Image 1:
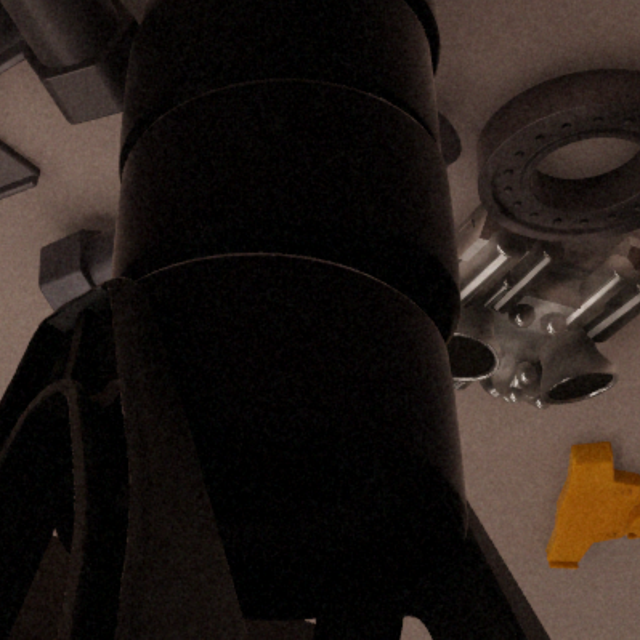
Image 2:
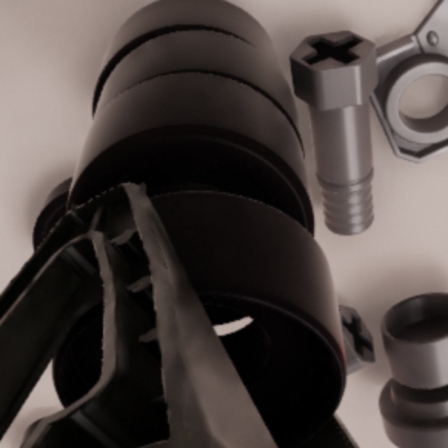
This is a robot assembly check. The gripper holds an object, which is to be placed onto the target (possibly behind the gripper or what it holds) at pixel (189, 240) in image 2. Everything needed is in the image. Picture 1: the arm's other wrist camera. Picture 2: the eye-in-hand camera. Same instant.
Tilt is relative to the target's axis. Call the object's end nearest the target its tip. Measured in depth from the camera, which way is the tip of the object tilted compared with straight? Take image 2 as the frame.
Toward the camera
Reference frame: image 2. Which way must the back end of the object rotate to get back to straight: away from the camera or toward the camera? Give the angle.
Toward the camera, 5°
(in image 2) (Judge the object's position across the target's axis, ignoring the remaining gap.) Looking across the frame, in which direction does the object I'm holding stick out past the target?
To the right.
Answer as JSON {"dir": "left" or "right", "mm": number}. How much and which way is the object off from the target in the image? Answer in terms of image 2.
{"dir": "right", "mm": 2}
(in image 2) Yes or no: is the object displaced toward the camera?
No
